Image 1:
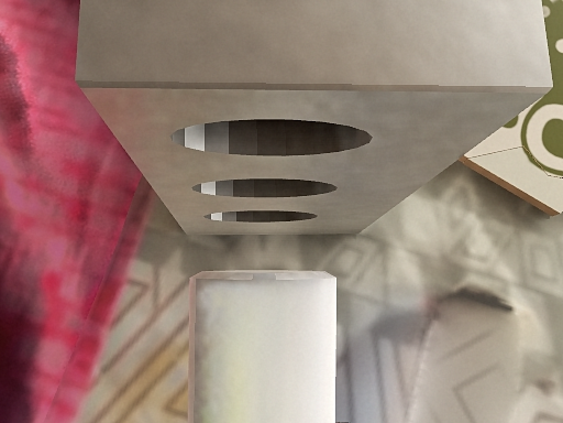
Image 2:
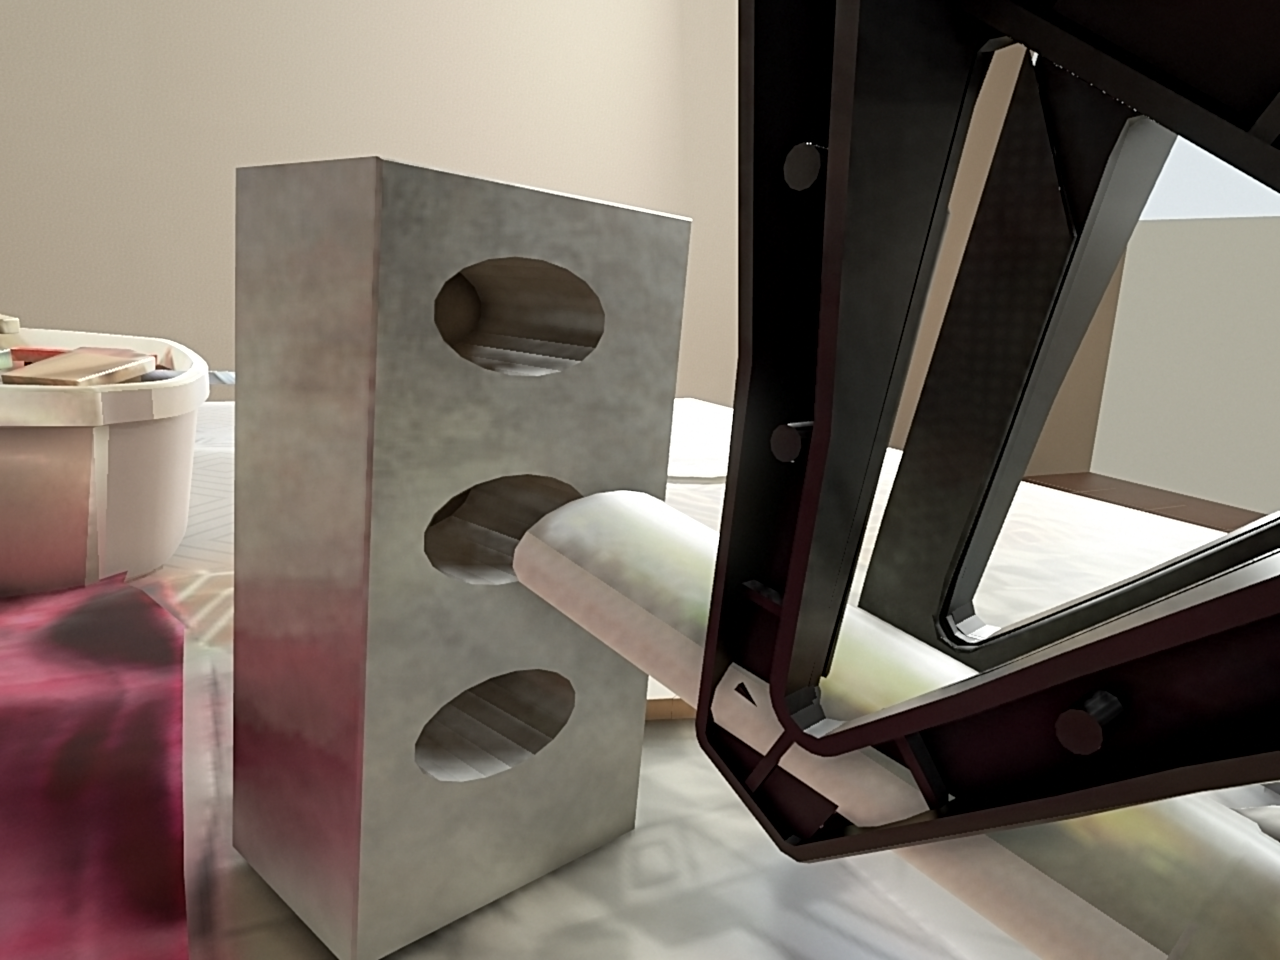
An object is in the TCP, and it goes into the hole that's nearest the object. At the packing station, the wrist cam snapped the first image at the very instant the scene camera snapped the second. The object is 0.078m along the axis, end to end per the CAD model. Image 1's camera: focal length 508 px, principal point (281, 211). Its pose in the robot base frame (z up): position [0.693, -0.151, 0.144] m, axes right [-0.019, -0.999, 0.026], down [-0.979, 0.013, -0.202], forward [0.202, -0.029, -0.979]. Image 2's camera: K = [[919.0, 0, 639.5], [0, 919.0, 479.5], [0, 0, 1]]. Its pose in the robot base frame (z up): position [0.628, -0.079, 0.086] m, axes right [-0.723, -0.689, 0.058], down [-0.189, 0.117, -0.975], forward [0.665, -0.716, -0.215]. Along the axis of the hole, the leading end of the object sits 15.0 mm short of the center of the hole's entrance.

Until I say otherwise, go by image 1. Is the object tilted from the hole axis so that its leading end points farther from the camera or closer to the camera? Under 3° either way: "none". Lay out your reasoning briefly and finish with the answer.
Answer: If it were straight, the object would be seen about 85° from end-on
It's seen about 95° from end-on
Its tail end leans 95 - 85 = 10° farther from the camera, so its leading end points closer to the camera
Answer: closer
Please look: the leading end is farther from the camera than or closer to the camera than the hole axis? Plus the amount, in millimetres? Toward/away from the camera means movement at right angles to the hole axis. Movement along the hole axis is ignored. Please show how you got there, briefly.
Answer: Image 1: leading end at (263, 269), hole at (265, 188)
Image 2: leading end at (593, 539), hole at (513, 529)
Let g be the gap along the axis, d the offset away from image 1's camera, and s the offset to the right in image 1
s ≈ -0.4 mm
In image 1 it looks 13.9 mm out along the axis: 0.97 g + 0.25 d = 13.9
In image 2 it looks -2.0 mm across the axis (down is positive): 0.91 d - 0.4 s = -2.0
Solving: g = 14.9 mm, d = -2.4 mm
Answer: closer, 2.4 mm
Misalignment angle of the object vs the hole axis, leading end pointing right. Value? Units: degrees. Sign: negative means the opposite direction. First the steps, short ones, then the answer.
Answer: Leading end at (263, 269)
20 mm back along its center line: (262, 387)
If it were straight, that would be at (265, 392)
The difference has a component of 2.8 px left
At about 5.96 px/mm, that's 2.8 / 5.96 = 0.5 mm
Its tail end leans asin(0.5 / 20) = 1° that way, so its leading end points right
Answer: 1
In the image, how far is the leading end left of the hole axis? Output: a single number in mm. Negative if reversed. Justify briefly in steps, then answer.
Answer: Leading end at (263, 269), hole at (265, 188)
Gap along the axis ≈ 15.0 mm
Pushed straight in, it lands at (262, 185)
Its miss has a component of 2.3 px left
Scale that way ≈ 5.54 px/mm
Offset = 2.3 / 5.54 = 0.4 mm
Answer: 0.4
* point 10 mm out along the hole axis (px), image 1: (266, 243)
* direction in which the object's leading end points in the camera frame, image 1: [0.01, -1.00, 0.02]
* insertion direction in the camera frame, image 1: [-0.02, -0.98, 0.20]
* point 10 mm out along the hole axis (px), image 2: (566, 548)
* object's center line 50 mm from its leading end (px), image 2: (1000, 791)
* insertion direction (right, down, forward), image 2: [-0.72, -0.19, 0.66]
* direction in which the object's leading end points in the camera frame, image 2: [-0.68, -0.36, 0.63]
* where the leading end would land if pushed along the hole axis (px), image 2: (511, 511)
